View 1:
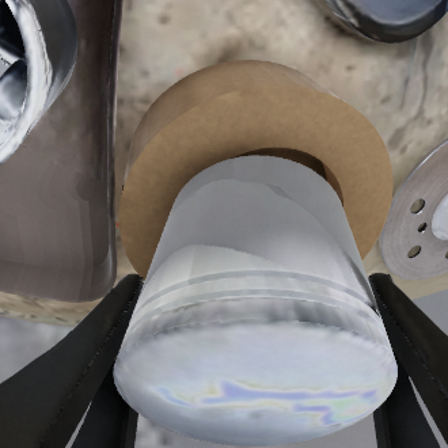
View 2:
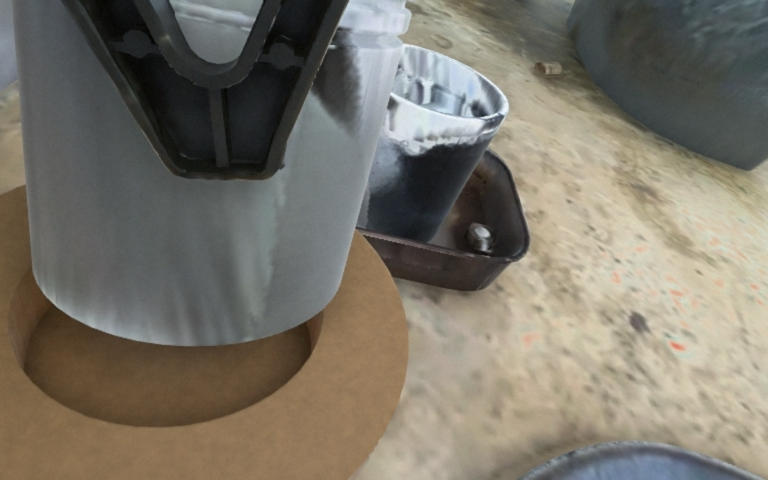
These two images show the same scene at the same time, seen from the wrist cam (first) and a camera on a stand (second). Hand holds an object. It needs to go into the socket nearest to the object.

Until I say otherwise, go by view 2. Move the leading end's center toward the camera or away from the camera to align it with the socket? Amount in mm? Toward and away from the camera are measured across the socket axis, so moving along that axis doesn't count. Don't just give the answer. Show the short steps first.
View 2: leading end at [203, 253], socket at [183, 296]
View 1: leading end at [257, 234], socket at [266, 224]
Let g be the gap along the axis, d the offset away from view 2's camera, and s the offset to the right in view 2
s ≈ 3.6 mm
In view 2 it looks 9.1 mm out along the axis: 0.65 g + 0.76 d - 0.02 s = 9.1
In view 1 it looks -3.9 mm across the axis (right is positive): -0.98 d + 0.2 s = -3.9
Solving: g = 8.6 mm, d = 4.7 mm
=> Toward, 4.7 mm
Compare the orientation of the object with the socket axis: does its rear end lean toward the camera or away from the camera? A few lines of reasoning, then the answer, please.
Leading end at [203, 253]
30 mm back along its center line: [212, 115]
If it were straight, that would be at [210, 130]
The difference has a component of 18.9 px away from the camera
At about 2.95 px/mm, that's 18.9 / 2.95 = 6.4 mm
Its rear end leans asin(6.4 / 30) = 12° that way, so its leading end points toward the camera
=> Away
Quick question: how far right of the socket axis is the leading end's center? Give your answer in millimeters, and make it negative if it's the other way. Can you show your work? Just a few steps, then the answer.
Leading end at [203, 253], socket at [183, 296]
Gap along the axis ≈ 8.5 mm
Pushed straight in, it lands at [201, 280]
Its miss has a component of 17.8 px right
Scale that way ≈ 4.92 px/mm
Offset = 17.8 / 4.92 = 3.6 mm
=> +3.6
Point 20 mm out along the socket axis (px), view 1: [282, 260]
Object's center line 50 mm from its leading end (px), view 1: [259, 361]
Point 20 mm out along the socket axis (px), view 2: [185, 227]
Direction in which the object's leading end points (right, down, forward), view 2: [-0.23, 0.85, 0.47]
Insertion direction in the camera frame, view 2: [-0.27, 0.72, 0.63]
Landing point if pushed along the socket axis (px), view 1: [251, 220]
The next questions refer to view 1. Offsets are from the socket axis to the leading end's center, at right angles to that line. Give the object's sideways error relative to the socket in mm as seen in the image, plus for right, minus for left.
-4.0 mm
